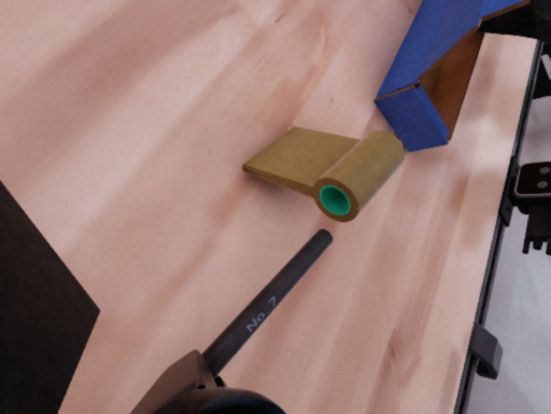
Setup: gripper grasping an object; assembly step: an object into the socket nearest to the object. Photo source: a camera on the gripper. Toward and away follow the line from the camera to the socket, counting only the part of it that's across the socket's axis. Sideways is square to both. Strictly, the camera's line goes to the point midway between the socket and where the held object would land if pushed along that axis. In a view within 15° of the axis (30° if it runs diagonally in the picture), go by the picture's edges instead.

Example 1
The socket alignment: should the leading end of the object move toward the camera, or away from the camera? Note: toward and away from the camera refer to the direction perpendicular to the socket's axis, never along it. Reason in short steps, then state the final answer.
Leading end at (327, 233), socket at (334, 200)
Gap along the axis ≈ 8.1 mm
Pushed straight in, it lands at (338, 221)
Its miss has a component of 12.3 px away from the camera
Scale that way ≈ 1.7 px/mm
Offset = 12.3 / 1.7 = 7.2 mm
Answer: Toward

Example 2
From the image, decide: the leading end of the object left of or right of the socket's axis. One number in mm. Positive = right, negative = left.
+6.6

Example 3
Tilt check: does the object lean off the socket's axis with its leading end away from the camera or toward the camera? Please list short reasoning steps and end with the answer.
Leading end at (327, 233)
50 mm back along its center line: (238, 332)
If it were straight, that would be at (241, 329)
The difference has a component of 4.1 px away from the camera
At about 1.05 px/mm, that's 4.1 / 1.05 = 3.9 mm
Its back end leans asin(3.9 / 50) = 4° that way, so its leading end points toward the camera
Answer: Toward

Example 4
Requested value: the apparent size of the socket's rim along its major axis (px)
32

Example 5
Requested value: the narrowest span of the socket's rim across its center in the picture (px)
21

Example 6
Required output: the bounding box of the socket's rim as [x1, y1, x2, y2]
[321, 187, 348, 213]

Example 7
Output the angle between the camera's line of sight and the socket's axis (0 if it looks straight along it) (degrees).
48

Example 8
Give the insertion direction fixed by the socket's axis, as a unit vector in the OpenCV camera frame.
[0.61, -0.55, 0.57]

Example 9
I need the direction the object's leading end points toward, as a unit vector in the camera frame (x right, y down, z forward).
[0.63, -0.59, 0.50]

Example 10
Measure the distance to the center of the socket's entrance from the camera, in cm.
14.5 cm

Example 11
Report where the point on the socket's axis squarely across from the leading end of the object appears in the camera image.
(323, 212)
